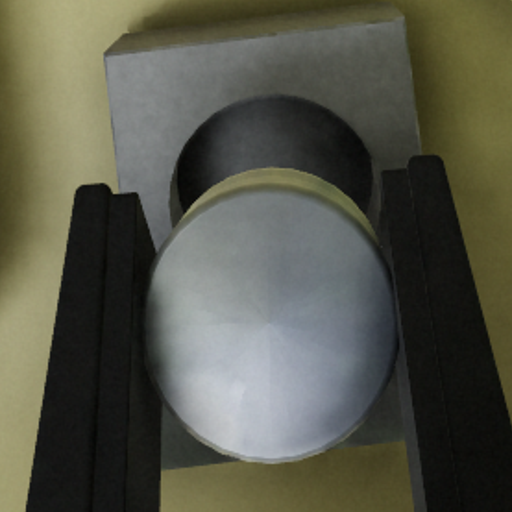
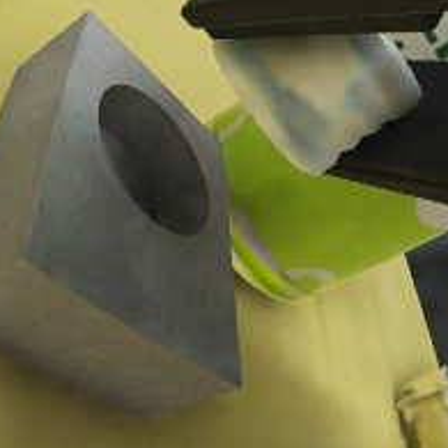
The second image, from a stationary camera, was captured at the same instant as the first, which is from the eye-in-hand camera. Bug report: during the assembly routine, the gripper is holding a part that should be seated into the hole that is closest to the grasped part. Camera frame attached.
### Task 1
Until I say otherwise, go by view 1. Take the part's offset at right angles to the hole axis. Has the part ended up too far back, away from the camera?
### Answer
Yes

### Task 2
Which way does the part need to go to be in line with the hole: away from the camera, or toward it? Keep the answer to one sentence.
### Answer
It needs to go toward the camera.

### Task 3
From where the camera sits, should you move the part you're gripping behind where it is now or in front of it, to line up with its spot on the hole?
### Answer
In front

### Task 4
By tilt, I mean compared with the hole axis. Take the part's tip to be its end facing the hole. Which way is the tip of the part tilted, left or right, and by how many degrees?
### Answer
Right, 1.5 degrees

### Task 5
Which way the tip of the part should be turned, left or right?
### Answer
It should be turned to the left.

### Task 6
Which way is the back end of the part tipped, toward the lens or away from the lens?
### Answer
Toward the lens
